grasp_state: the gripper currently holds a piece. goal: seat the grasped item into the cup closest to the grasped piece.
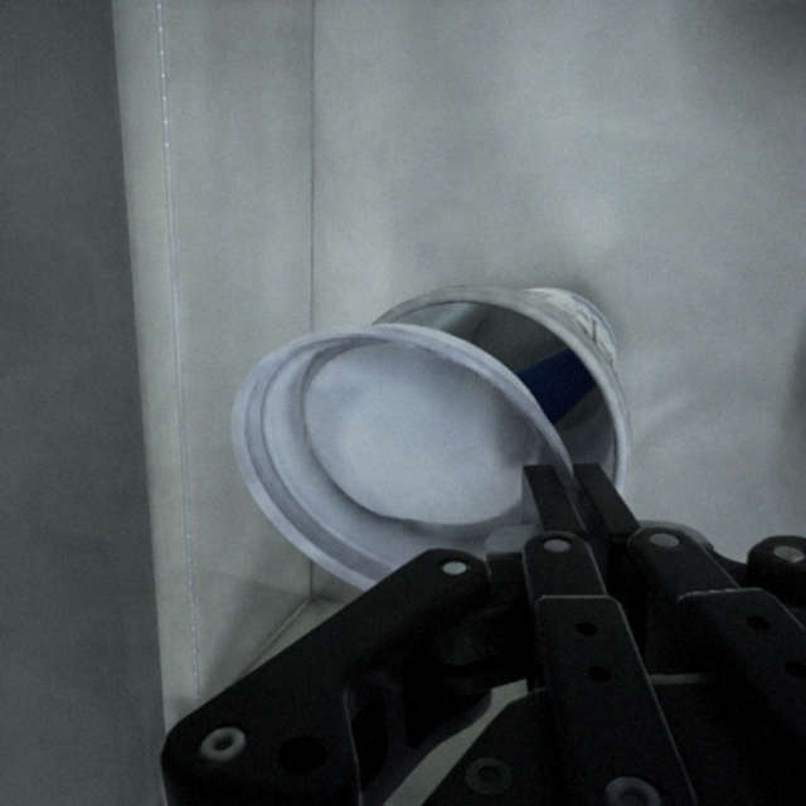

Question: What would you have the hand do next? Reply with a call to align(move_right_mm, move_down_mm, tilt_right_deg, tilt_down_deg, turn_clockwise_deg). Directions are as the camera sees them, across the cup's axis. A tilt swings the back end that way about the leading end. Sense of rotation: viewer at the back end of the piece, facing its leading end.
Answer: align(7.7, 6.2, 0, -21, 0)
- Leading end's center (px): [420, 440]
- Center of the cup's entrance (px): [467, 443]
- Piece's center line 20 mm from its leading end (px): [394, 490]
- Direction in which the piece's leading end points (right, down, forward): [0.35, -0.59, 0.73]
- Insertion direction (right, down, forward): [0.37, -0.27, 0.89]
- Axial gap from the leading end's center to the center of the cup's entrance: 18.9 mm
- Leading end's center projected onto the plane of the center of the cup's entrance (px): [442, 420]
